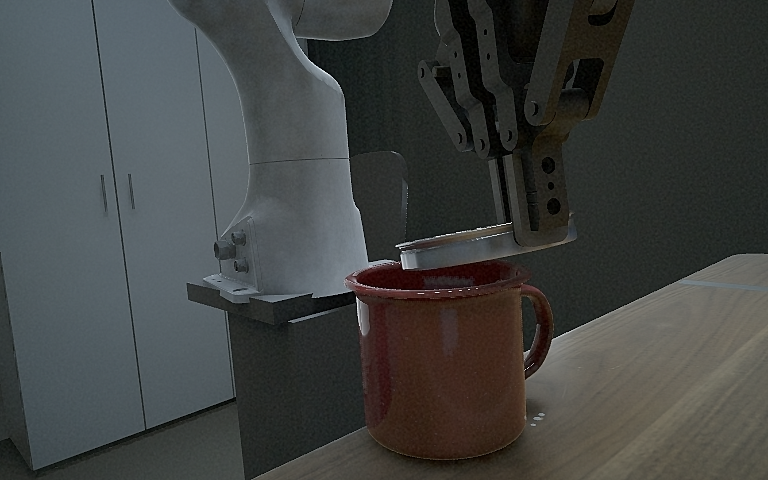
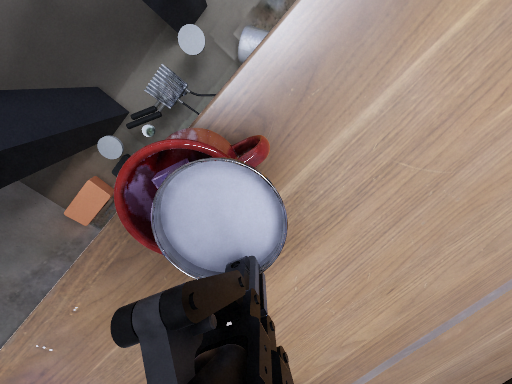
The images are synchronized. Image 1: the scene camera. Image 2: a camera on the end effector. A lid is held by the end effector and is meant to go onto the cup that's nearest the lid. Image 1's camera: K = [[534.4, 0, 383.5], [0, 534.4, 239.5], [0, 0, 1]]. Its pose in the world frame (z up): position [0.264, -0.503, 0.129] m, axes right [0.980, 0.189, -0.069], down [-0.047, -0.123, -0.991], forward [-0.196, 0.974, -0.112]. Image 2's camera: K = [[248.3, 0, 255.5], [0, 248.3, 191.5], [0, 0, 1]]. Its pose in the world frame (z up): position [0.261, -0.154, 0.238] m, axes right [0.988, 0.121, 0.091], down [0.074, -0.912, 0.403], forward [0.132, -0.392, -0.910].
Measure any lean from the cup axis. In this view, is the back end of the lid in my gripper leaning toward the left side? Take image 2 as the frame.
Yes
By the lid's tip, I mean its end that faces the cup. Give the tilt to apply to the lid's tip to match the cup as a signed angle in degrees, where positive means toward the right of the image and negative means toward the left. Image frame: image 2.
-8.9°
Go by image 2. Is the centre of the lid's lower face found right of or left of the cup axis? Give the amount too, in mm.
right, 26.3 mm
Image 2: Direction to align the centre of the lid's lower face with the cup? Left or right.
left
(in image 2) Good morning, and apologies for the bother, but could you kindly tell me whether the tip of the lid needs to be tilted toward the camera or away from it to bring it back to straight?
Toward
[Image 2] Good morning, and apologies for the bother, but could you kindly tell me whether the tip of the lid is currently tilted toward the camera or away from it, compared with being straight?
Away
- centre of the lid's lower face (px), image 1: (487, 254)
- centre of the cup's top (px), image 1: (435, 271)
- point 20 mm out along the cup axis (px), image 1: (433, 232)
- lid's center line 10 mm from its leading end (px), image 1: (483, 234)
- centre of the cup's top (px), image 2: (184, 206)
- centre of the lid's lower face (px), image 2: (222, 218)
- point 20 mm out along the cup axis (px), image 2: (179, 220)
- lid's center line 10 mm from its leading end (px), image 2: (219, 224)
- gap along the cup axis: 8.0 mm
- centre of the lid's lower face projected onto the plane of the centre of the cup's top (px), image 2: (222, 212)
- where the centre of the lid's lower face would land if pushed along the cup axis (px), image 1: (488, 270)
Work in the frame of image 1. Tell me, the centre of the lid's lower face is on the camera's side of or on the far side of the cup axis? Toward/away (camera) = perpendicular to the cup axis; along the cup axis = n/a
camera's side
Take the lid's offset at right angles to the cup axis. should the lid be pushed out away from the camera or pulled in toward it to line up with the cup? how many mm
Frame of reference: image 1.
pushed out away from the camera, 4.8 mm
